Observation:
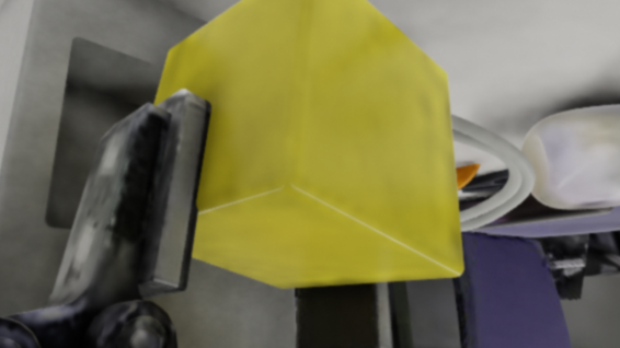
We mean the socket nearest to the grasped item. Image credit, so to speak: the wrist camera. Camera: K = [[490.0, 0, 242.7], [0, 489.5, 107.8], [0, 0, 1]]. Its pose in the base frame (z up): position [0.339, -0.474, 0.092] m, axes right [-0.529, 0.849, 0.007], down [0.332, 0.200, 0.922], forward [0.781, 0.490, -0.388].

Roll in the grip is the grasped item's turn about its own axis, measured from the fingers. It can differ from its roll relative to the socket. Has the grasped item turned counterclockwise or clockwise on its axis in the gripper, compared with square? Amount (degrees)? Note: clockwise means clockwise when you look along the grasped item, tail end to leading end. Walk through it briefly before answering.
Across its leading end, its midline runs from (207, 264) to (238, 91)
Square in the fingers, that would run from (208, 264) to (237, 91)
So it's rolled about 1° clockwise
Final answer: Clockwise, 1°

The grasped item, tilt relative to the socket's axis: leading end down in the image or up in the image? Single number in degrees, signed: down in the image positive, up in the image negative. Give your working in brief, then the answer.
Leading end at (224, 169)
30 mm back along its center line: (312, 140)
If it were straight, that would be at (312, 141)
The difference has a component of 1.1 px up in the image
At about 4.62 px/mm, that's 1.1 / 4.62 = 0.2 mm
Its tail end leans asin(0.2 / 30) = 0° that way
Final answer: 0

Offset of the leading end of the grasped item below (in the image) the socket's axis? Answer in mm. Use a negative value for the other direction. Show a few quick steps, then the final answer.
Leading end at (224, 169), socket at (149, 144)
Gap along the axis ≈ 18.7 mm
Pushed straight in, it lands at (182, 183)
Its miss has a component of 47.8 px down in the image
Scale that way ≈ 3.55 px/mm
Offset = 47.8 / 3.55 = 13.5 mm
Final answer: 13.5

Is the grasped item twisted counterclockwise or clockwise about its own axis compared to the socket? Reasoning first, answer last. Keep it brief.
Across its leading end, its midline runs from (207, 264) to (238, 91)
Matched to the socket, that would run from (223, 268) to (225, 85)
So it's rolled about 12° clockwise
Final answer: Clockwise

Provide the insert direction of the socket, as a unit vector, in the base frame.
[0.99, -0.17, 0.00]

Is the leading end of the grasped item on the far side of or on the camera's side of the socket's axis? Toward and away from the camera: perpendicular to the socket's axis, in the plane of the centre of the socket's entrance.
Far side

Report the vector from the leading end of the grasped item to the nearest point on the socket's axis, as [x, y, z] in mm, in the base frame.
[-1.9, -11.4, -9.0]

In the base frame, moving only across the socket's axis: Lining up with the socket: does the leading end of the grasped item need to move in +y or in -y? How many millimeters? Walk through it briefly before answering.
Move down in the image ≈ -13.5 mm, along [0.08, 0.47, 0.88]
Move away from the camera ≈ -5.9 mm, along [0.15, 0.87, -0.48]
y: -13.5 × 0.47 + -5.9 × 0.87 = -11.5 mm
Final answer: -y, 11.5 mm

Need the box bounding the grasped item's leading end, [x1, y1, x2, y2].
[114, 48, 297, 290]

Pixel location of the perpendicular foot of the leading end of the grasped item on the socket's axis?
(189, 126)
